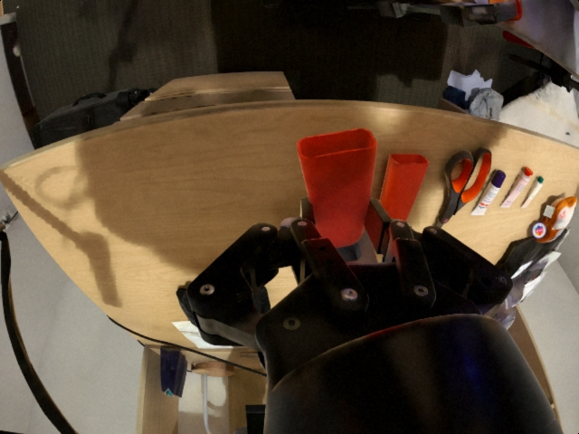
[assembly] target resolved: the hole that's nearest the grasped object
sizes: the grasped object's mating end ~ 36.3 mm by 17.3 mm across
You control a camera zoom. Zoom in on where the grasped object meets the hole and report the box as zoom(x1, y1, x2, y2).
zoom(270, 130, 440, 300)
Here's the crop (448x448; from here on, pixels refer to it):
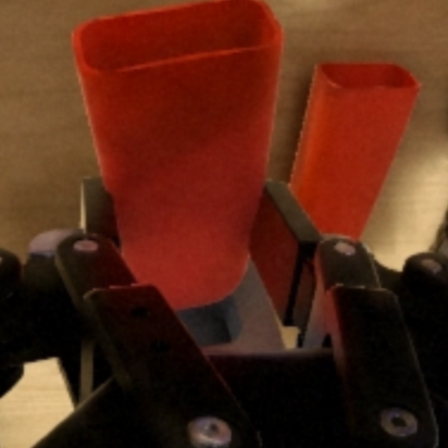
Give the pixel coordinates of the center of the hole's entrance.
(180, 322)
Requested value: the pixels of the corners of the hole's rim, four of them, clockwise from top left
(115, 304), (230, 285), (246, 339), (126, 360)
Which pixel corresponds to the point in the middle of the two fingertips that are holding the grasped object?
(181, 212)
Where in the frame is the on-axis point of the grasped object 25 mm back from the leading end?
(186, 248)
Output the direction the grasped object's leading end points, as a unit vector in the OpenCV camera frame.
[0.18, 0.57, 0.80]
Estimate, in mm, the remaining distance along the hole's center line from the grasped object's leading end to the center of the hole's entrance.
2.7 mm
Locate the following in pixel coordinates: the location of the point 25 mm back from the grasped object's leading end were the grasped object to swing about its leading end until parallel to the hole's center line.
(194, 248)
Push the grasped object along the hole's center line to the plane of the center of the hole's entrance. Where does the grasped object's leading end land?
(186, 294)
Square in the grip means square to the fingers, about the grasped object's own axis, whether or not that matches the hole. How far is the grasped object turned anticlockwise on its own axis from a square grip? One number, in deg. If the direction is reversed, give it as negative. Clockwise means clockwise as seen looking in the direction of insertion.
7
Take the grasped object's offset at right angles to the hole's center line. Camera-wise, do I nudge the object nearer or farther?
nearer
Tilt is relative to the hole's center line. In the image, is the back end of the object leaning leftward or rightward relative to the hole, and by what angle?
Leftward, 6°
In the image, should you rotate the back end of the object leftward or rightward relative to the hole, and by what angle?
Rightward, 6°
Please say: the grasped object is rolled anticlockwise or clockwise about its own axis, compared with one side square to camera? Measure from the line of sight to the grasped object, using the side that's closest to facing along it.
anticlockwise
